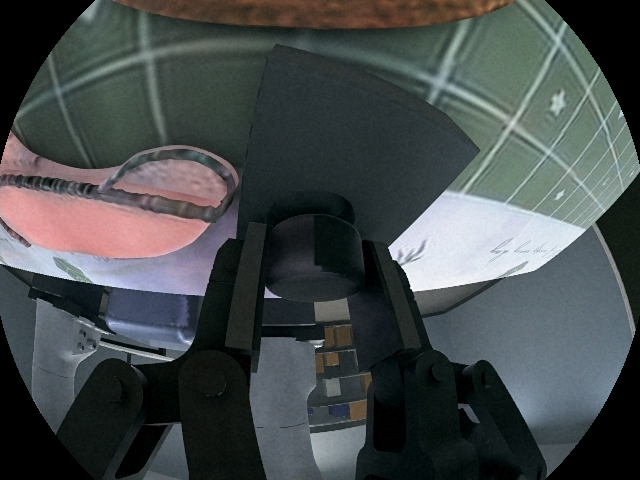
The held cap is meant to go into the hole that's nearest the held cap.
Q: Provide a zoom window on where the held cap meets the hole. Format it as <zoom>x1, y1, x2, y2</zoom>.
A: <zoom>180, 150, 350, 320</zoom>
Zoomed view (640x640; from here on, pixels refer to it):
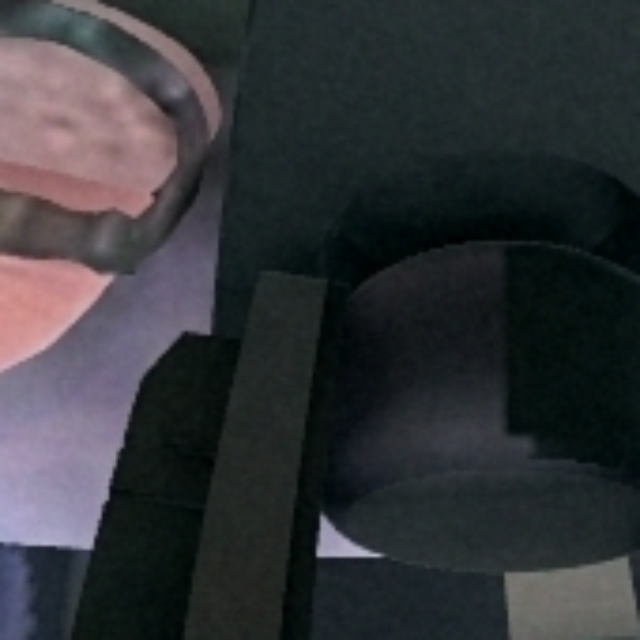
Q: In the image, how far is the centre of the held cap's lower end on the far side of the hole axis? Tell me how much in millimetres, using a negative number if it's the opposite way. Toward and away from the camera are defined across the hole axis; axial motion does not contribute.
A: 0.3
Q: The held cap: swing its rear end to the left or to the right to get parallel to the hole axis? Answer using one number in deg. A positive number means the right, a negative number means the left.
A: 4.4
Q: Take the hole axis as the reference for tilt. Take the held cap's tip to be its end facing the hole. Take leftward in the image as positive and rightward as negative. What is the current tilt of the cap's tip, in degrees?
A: -4.4°
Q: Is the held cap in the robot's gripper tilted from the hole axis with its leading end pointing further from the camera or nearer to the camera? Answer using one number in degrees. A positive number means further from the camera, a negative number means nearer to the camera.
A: -1.6
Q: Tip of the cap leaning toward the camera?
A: Yes
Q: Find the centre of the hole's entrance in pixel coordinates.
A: (491, 273)
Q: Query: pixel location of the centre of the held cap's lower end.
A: (505, 335)
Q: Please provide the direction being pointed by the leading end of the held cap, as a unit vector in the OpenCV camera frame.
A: [-0.02, -0.85, 0.52]
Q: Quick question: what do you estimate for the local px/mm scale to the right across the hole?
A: 11.0
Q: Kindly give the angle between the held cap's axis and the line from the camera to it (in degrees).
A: 58.2°
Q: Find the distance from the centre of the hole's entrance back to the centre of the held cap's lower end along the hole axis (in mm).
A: 6.6 mm
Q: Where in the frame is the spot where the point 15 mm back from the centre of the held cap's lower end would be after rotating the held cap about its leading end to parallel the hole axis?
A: (521, 495)
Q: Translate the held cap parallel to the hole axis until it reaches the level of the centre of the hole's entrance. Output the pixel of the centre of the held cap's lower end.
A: (499, 275)
